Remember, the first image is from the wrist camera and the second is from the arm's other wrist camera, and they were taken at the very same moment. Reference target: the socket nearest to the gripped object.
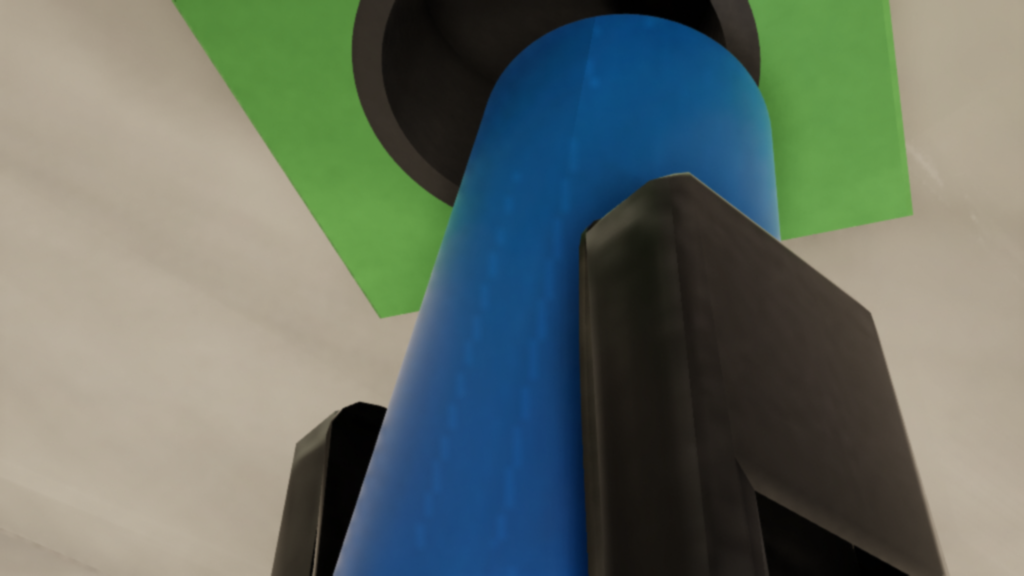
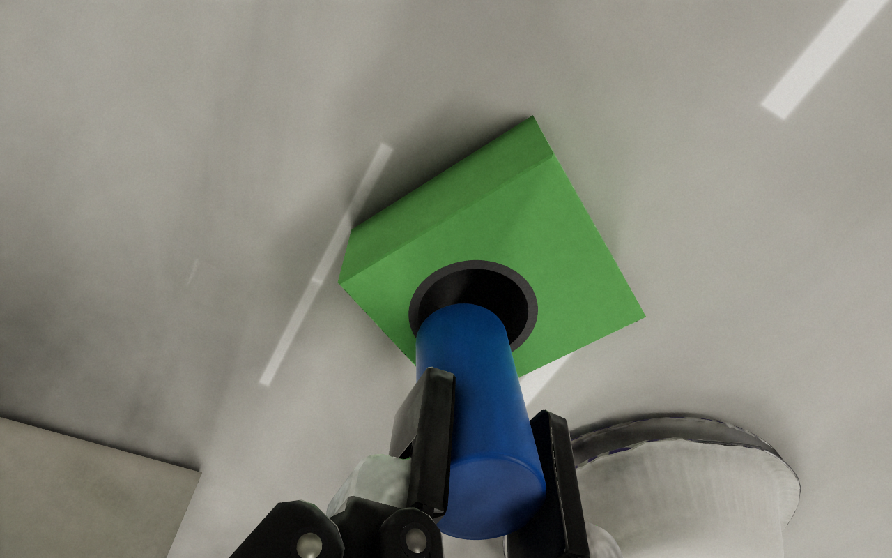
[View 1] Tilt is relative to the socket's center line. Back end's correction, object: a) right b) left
a

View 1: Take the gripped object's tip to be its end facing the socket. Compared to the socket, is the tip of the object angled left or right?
Right.

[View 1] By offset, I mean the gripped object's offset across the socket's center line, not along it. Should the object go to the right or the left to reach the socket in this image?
The left

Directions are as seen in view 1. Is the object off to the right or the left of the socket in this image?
The right

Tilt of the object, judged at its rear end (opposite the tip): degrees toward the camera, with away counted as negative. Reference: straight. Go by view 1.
3°

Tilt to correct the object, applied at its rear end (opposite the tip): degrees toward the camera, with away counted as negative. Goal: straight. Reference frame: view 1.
-3°

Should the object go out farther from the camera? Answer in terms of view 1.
No

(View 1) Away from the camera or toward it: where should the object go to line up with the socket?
Toward it
